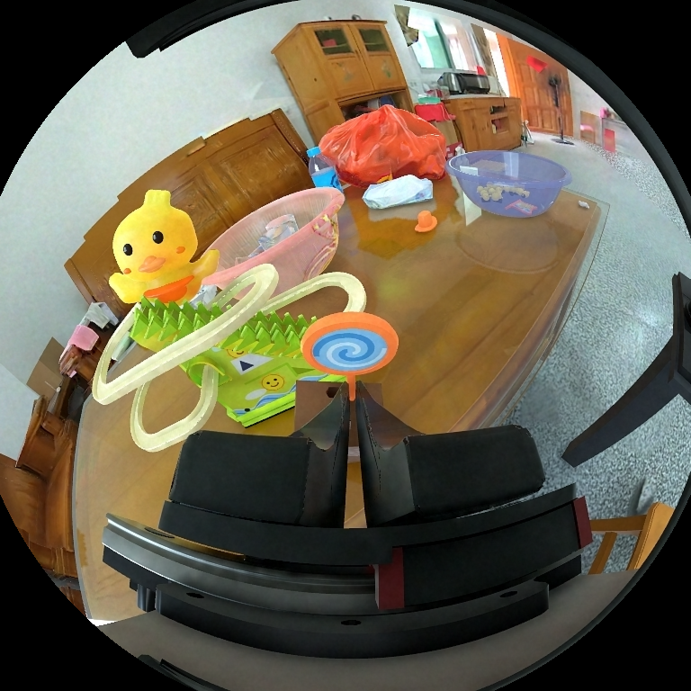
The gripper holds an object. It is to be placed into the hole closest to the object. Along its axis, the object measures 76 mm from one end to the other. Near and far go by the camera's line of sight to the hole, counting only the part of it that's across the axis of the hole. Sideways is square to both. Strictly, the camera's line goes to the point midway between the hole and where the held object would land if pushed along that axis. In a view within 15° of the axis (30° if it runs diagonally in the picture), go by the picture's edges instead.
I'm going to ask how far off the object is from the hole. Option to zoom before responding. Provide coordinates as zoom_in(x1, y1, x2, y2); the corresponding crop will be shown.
zoom_in(310, 300, 440, 430)
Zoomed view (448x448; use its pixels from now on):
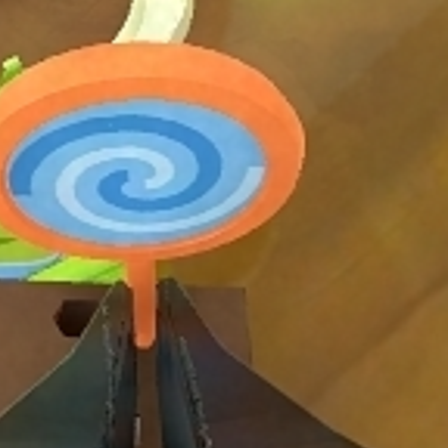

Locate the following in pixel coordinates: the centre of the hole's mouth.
(120, 320)

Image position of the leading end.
(142, 338)

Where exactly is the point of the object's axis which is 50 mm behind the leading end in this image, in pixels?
(136, 184)

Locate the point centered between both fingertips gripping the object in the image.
(143, 270)

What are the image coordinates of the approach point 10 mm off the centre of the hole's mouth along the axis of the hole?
(130, 300)

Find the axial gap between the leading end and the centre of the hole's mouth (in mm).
2.7 mm

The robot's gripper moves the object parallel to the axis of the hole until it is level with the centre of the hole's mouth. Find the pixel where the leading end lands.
(139, 343)

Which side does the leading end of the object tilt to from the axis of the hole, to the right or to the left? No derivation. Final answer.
right

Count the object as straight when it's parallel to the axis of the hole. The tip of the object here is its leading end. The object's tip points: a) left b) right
b

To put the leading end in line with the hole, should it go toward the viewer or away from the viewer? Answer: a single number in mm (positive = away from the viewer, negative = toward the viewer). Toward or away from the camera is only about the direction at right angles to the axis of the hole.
2.4

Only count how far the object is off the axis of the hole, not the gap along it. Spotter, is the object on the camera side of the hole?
Yes

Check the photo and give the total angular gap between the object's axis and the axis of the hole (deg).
12°
